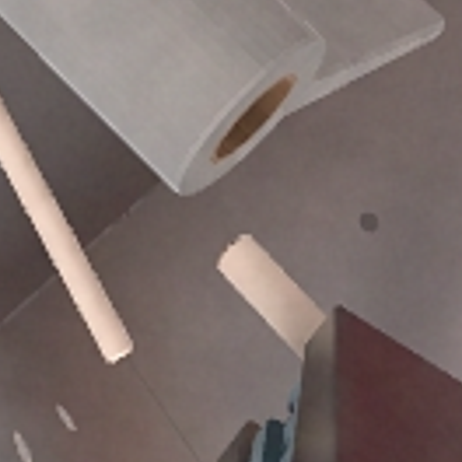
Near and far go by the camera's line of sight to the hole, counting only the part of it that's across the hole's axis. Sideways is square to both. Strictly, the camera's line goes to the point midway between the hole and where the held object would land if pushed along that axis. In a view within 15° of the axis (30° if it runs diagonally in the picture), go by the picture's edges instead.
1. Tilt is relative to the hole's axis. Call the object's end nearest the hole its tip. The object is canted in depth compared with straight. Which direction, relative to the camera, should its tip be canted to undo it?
Toward the camera

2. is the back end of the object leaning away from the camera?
no

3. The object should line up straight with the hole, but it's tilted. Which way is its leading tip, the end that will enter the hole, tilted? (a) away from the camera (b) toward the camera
a

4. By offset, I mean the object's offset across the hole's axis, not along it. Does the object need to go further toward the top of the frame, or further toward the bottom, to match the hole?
Further toward the top

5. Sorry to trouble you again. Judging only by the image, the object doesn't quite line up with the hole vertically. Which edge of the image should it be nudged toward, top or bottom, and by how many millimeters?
Top, 10.0 mm

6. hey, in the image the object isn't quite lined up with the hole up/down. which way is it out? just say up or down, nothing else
down
